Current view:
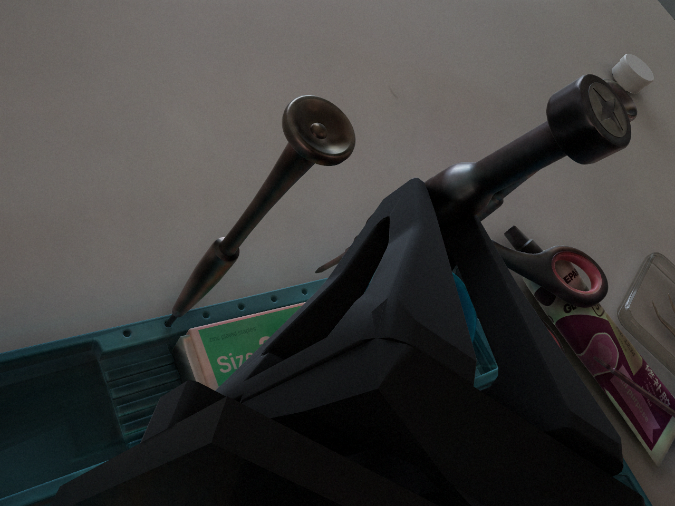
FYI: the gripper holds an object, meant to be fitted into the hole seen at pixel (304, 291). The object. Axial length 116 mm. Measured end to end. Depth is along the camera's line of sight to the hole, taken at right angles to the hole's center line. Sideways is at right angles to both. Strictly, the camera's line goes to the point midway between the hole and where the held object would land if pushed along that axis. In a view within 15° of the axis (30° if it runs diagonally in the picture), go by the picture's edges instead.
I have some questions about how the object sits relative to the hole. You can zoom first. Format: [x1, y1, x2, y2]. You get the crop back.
[210, 200, 360, 350]
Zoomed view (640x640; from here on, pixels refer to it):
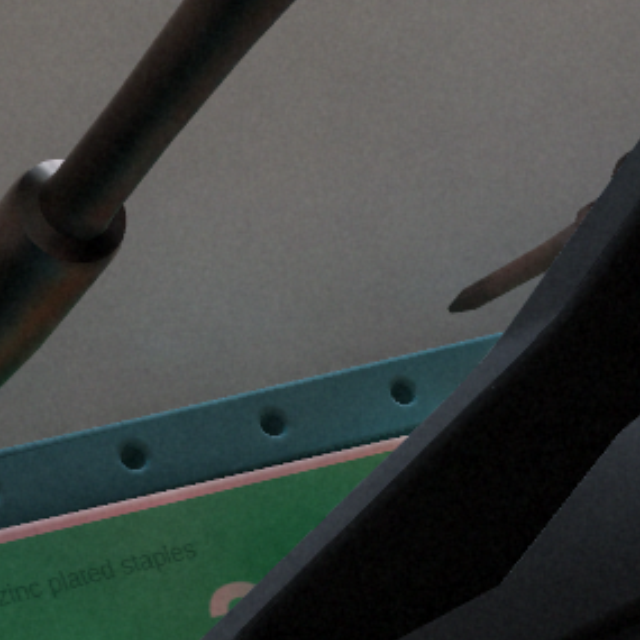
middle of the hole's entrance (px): [403, 392]
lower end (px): [451, 309]
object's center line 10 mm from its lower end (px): [517, 272]
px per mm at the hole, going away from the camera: 8.0
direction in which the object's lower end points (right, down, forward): [-0.56, 0.32, 0.76]
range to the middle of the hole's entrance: 25.8 cm
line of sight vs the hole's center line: 37°
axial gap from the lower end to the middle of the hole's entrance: 37.6 mm
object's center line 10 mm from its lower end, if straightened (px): [501, 249]
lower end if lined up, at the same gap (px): [570, 195]
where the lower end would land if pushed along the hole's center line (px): [289, 503]
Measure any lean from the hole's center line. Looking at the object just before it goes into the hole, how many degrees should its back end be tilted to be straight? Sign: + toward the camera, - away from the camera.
-3°
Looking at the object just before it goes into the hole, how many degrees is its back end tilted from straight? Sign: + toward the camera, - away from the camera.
+3°
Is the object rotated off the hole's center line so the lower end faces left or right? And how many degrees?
13° left
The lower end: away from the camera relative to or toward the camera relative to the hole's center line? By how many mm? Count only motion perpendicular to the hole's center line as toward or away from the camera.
18.7 mm toward
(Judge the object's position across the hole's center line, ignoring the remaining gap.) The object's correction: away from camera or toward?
Away from the camera.
